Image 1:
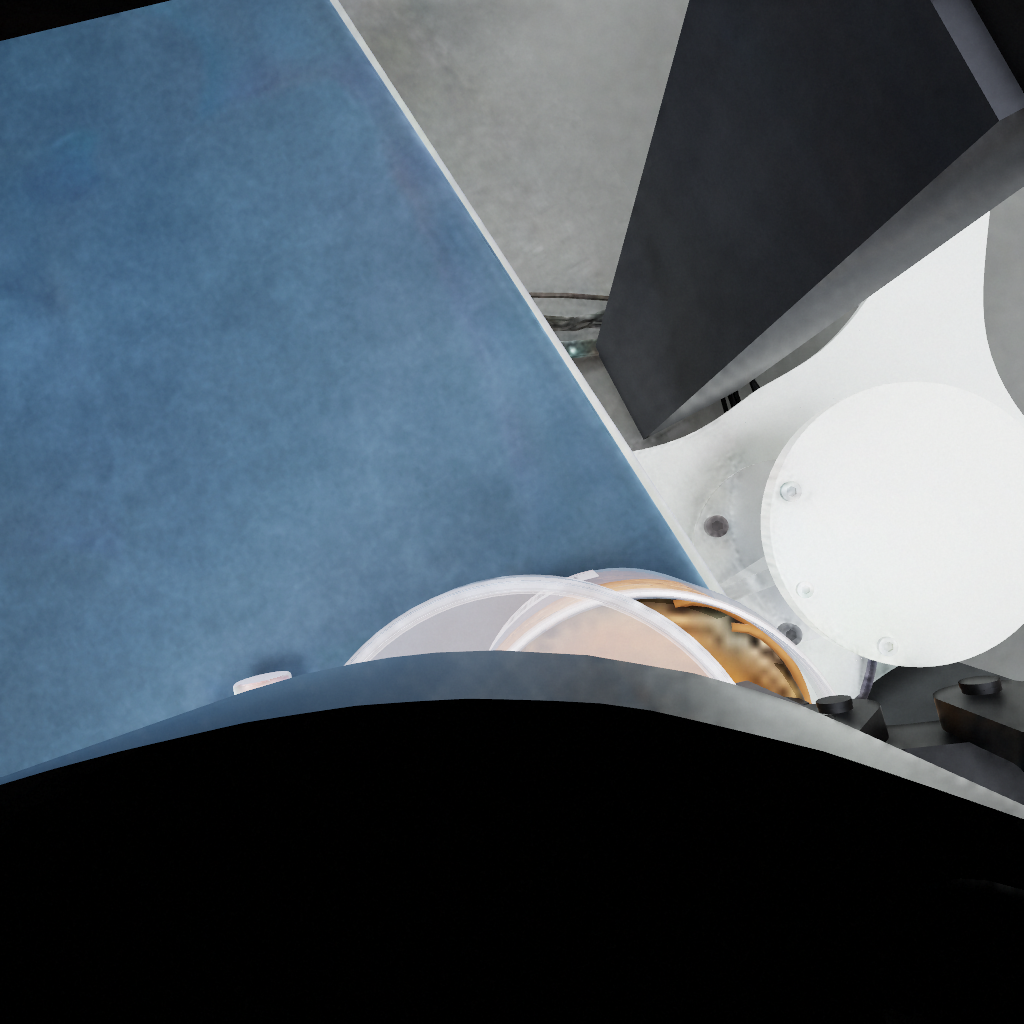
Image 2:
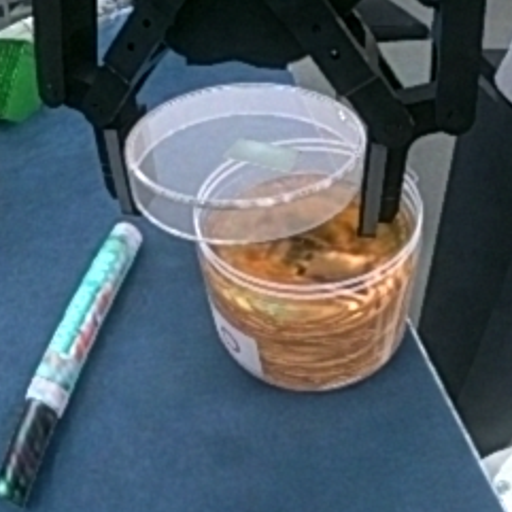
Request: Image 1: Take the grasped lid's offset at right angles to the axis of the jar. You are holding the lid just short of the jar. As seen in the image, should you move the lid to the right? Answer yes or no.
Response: Yes
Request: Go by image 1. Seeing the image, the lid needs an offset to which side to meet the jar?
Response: The right
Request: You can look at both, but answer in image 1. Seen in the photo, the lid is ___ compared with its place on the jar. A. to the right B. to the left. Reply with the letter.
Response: B
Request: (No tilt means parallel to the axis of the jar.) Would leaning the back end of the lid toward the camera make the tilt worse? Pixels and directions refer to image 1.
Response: Yes
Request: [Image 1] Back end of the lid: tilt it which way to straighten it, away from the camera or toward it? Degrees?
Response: Away from the camera, 3°
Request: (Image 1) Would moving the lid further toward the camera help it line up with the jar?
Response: No
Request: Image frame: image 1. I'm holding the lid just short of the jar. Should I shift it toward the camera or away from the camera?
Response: I should shift it away from the camera.
